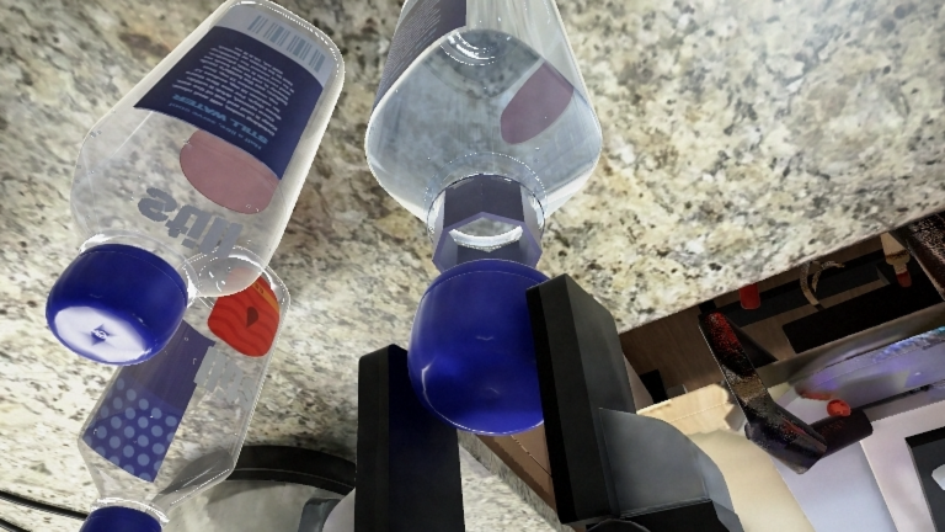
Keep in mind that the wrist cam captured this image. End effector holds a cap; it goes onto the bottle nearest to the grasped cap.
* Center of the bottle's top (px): [486, 257]
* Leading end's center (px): [495, 314]
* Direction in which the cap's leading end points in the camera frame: [0.10, -0.63, 0.77]
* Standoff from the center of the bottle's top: 24.4 mm
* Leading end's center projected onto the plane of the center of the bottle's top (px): [492, 241]
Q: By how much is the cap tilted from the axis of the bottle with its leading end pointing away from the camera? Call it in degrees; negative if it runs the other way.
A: 1
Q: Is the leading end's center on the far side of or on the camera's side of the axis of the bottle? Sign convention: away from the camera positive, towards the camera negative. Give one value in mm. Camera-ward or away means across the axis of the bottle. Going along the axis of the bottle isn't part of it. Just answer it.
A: -4.7
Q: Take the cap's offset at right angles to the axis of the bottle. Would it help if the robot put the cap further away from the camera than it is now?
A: Yes
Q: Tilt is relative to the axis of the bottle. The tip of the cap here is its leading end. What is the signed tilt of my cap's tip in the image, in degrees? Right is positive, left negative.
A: 6°
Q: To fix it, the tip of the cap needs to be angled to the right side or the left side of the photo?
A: It needs to be angled to the left side.
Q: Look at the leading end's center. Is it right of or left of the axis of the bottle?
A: Right
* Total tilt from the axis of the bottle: 6°
